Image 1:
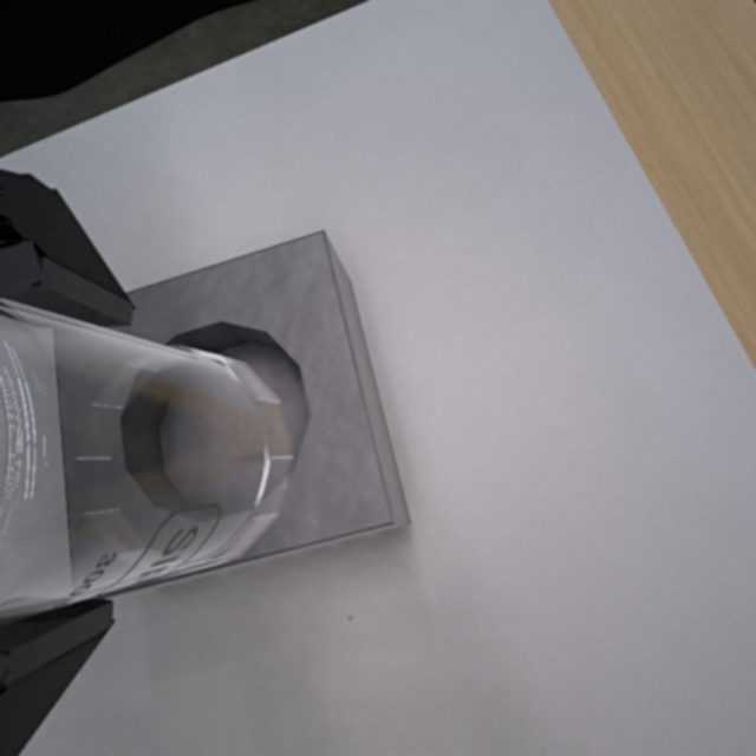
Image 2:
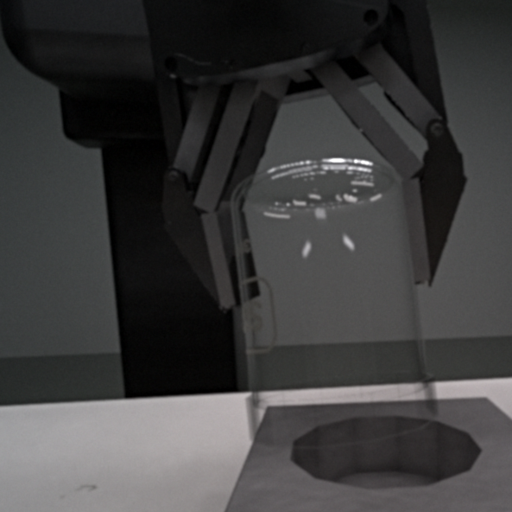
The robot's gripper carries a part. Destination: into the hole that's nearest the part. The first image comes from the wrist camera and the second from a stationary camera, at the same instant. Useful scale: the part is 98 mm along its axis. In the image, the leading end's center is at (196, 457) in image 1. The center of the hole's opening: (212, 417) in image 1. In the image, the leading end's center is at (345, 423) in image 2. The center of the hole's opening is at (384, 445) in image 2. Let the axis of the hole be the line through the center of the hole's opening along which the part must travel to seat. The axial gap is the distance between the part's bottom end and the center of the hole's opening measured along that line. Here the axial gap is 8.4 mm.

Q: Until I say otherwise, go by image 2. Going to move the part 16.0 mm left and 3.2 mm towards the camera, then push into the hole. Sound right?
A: No. That move goes the wrong way. Tilt the part's back end 5° right and 8° towards the camera, pivoting on its leading end. Shift the part 16.0 mm right and 3.2 mm towards the camera. Then slide it straight in.
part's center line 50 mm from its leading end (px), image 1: (87, 458)
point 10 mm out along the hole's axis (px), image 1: (199, 412)
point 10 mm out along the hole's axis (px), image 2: (384, 421)
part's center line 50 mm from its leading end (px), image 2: (332, 302)
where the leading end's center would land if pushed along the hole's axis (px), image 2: (345, 443)
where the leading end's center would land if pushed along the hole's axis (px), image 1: (207, 460)

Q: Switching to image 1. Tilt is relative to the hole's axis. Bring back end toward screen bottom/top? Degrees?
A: Toward screen top, 8°
